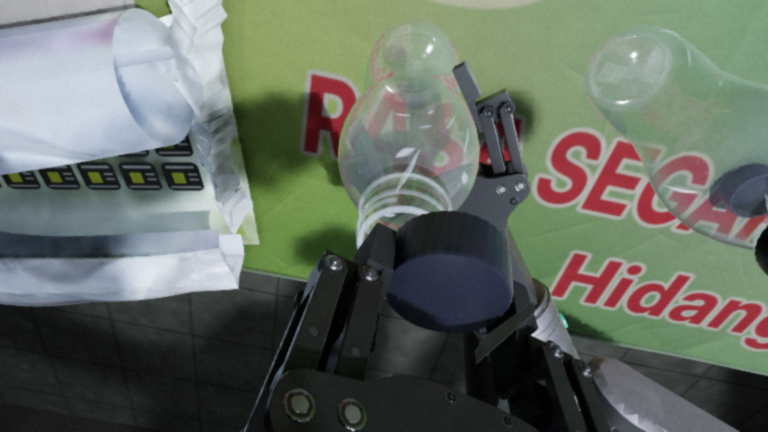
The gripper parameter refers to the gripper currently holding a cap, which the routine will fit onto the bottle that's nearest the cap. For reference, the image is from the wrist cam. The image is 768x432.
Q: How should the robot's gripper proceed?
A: Swing the cap's tail end 4° right and 6° toward the camera, pivoting on its leading end. Shift the cap 16 mm left. Then push it straight on.

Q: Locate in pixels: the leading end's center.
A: [448, 255]

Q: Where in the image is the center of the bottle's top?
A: [402, 247]

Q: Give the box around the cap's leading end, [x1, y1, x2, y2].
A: [390, 210, 510, 293]

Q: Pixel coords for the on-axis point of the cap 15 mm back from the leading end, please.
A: [446, 290]

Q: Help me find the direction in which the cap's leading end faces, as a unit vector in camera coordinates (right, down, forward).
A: [0.15, -0.66, 0.74]

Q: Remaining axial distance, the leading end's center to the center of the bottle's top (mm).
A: 5 mm

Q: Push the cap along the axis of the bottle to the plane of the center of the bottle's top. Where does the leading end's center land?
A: [448, 245]

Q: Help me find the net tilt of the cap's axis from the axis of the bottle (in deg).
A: 7°

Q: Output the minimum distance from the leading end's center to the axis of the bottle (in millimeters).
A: 16 mm
